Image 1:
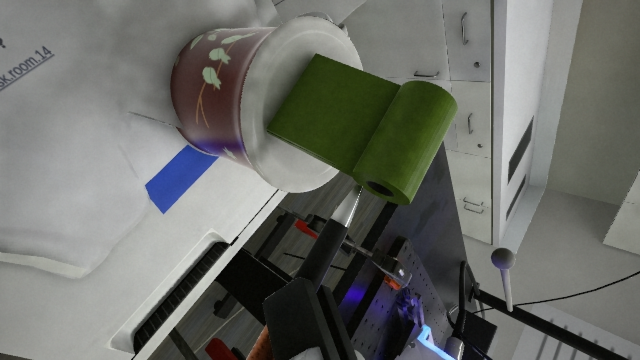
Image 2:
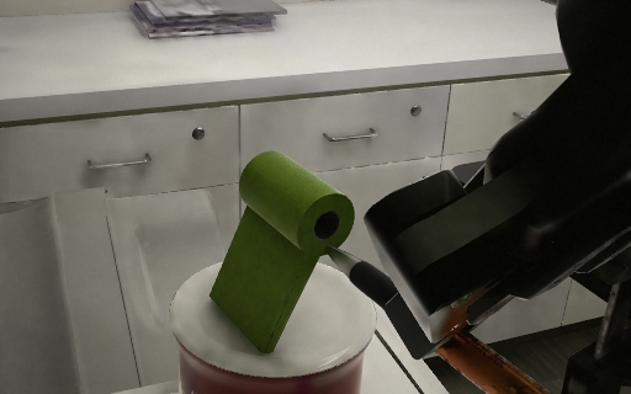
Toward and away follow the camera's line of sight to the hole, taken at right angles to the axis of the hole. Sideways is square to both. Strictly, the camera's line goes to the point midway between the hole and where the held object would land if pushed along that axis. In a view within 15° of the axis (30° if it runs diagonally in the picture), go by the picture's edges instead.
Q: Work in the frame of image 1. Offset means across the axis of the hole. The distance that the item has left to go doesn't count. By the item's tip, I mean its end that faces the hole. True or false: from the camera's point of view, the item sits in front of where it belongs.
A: False

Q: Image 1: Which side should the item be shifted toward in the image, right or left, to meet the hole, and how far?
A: Right, 8.1 mm

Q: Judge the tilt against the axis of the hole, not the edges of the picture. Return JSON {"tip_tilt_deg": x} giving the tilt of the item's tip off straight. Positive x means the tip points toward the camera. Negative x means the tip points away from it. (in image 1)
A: {"tip_tilt_deg": 4}
